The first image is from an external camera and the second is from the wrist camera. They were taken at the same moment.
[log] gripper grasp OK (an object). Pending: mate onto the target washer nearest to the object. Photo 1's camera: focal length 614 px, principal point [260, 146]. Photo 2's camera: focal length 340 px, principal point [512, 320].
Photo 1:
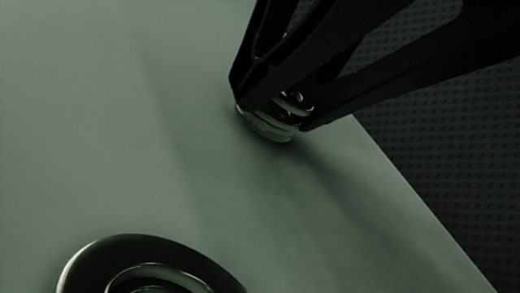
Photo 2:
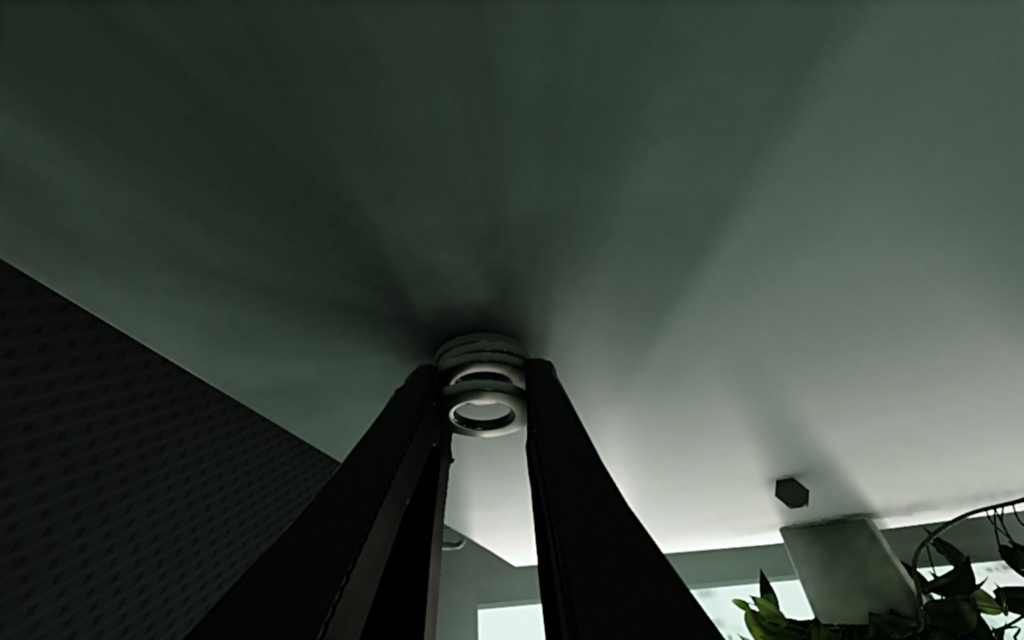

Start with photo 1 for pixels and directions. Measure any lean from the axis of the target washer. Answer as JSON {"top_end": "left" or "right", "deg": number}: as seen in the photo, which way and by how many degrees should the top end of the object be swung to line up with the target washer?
{"top_end": "left", "deg": 4.7}

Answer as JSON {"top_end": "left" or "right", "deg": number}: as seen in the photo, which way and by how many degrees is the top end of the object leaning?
{"top_end": "right", "deg": 4.7}

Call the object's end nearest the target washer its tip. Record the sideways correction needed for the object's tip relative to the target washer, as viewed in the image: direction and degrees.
Right, 4.7°

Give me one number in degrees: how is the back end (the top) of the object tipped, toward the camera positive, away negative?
+2.9°

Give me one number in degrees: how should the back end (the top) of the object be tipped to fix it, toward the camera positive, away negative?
-2.9°

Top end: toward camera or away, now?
toward
